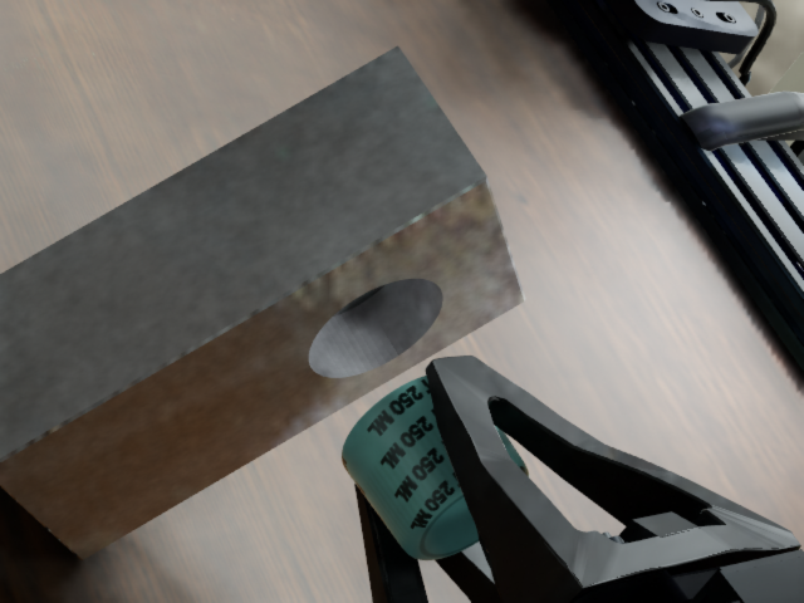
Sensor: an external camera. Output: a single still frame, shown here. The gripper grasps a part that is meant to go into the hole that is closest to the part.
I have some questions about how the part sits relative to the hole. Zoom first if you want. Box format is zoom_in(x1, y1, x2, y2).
zoom_in(160, 233, 530, 603)
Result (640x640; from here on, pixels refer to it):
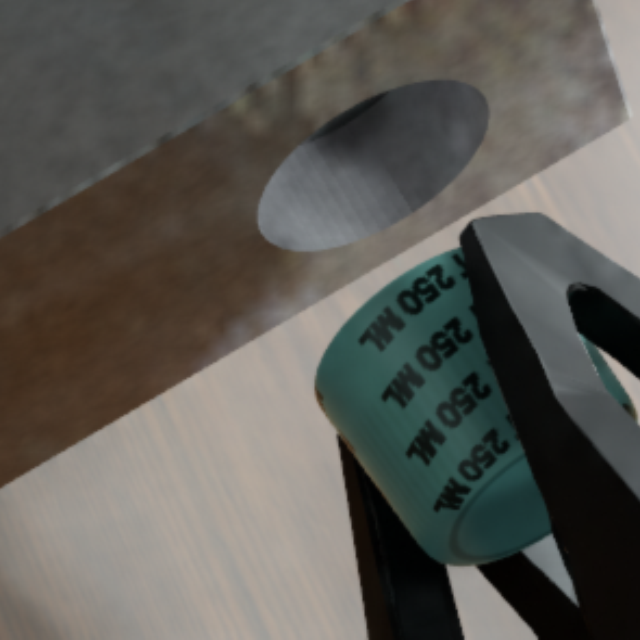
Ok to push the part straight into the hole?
Not yet. Tilt the part's rear end 4° left, pivoting on its leading end. Shift the part 5.2 mm right and 1.2 mm to the near side. Then guide it straight in.
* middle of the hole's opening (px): (374, 167)
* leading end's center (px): (421, 323)
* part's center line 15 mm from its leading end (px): (483, 411)
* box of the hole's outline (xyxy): [257, 79, 489, 250]
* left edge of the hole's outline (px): (262, 235)
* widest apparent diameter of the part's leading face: 259 px
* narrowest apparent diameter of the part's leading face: 113 px
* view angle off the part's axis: 64°
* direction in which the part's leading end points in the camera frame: [-0.52, -0.71, 0.48]
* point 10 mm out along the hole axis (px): (410, 225)
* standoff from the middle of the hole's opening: 22.1 mm
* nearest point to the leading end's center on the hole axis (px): (454, 298)
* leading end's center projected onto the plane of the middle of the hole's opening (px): (342, 191)
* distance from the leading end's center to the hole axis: 5.4 mm
